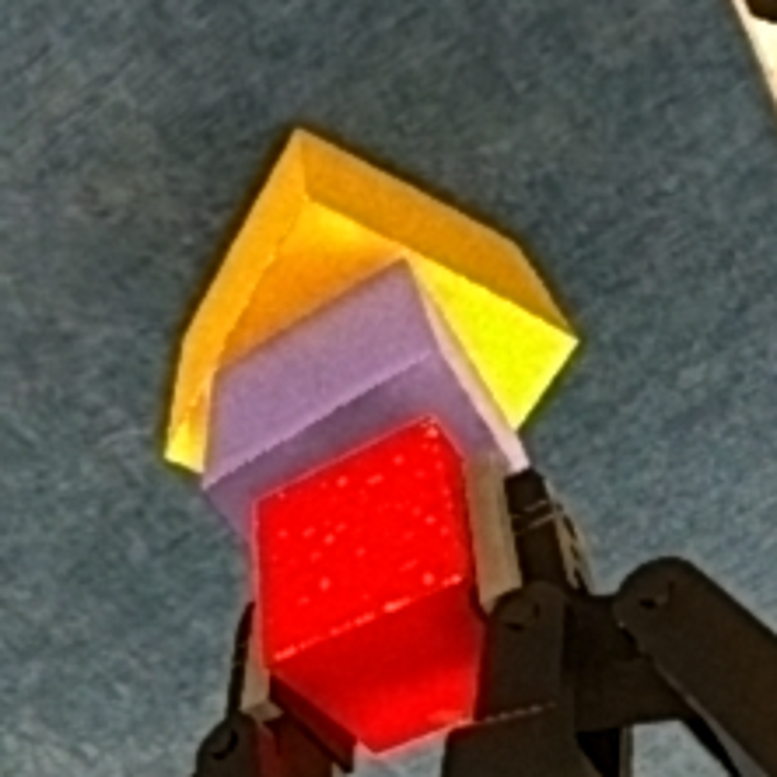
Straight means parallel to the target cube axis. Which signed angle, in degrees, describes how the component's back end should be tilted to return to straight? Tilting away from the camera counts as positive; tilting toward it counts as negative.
-14°
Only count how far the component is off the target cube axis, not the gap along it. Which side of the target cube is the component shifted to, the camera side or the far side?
The camera side, 5 mm.
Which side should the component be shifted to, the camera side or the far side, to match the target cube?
The far side, 5 mm.
